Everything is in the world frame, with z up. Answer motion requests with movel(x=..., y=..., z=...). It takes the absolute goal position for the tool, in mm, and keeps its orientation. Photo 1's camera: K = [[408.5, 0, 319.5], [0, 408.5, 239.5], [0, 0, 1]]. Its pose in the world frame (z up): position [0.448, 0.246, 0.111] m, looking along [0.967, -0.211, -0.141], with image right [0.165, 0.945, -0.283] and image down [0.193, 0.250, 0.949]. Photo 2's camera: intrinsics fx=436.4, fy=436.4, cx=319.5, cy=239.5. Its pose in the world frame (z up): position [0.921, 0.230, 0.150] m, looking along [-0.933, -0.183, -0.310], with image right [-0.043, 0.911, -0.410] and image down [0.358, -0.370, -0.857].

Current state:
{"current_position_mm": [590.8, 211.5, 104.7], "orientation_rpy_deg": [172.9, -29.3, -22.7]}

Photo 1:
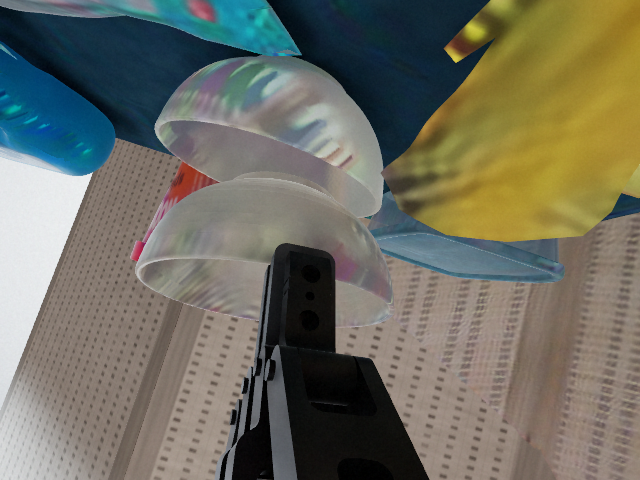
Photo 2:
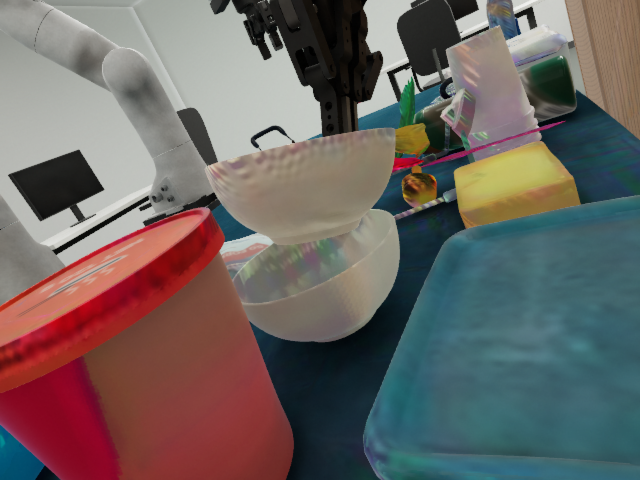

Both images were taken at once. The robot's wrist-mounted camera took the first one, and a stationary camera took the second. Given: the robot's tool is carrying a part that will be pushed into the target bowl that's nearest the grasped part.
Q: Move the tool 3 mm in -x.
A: movel(x=587.8, y=211.5, z=104.7)
